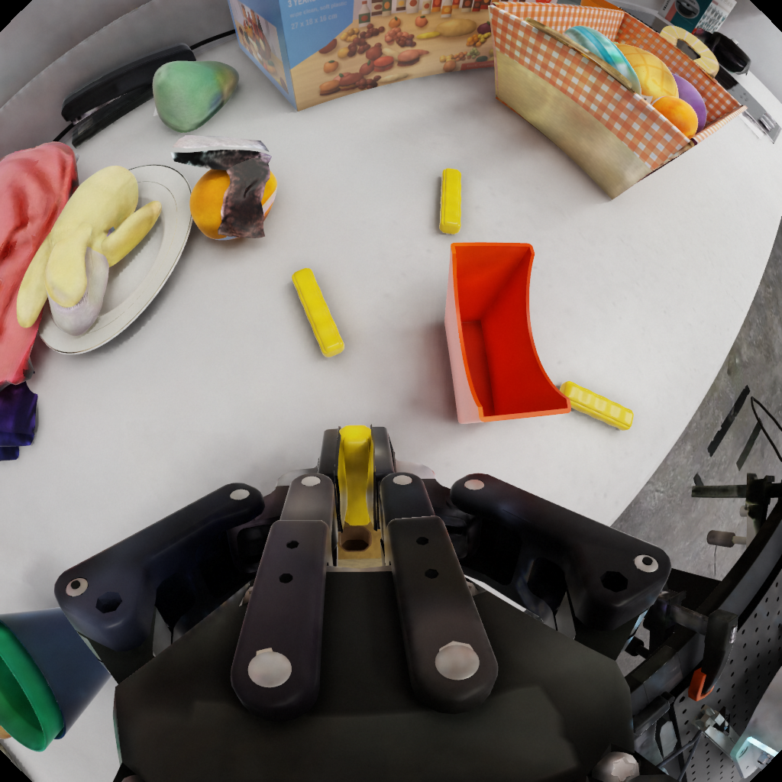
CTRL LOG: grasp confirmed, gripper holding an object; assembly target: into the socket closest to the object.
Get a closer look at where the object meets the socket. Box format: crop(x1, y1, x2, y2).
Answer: crop(260, 460, 400, 600)
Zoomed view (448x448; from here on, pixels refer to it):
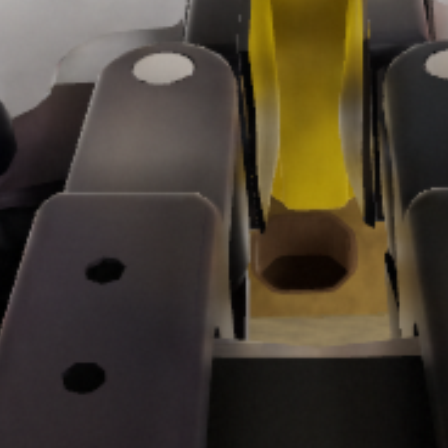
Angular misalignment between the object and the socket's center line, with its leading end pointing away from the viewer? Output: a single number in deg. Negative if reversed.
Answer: -9
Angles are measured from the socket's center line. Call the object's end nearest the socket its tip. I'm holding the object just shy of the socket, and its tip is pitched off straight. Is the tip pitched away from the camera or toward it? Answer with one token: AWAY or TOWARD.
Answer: TOWARD
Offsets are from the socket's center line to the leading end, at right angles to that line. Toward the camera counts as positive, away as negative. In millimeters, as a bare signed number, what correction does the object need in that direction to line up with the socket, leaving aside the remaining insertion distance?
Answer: 9
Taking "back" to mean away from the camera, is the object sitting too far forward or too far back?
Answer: too far back
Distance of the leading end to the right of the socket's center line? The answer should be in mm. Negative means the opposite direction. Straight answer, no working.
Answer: 2
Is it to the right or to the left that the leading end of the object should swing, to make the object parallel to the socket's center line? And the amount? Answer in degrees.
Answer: left, 1°
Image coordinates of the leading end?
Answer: (315, 187)
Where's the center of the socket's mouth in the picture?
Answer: (303, 252)
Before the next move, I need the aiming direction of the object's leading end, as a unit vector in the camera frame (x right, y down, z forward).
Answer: [-0.04, 0.83, 0.56]
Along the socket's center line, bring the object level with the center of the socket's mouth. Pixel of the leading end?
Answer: (315, 196)
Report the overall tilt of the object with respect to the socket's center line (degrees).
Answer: 9°
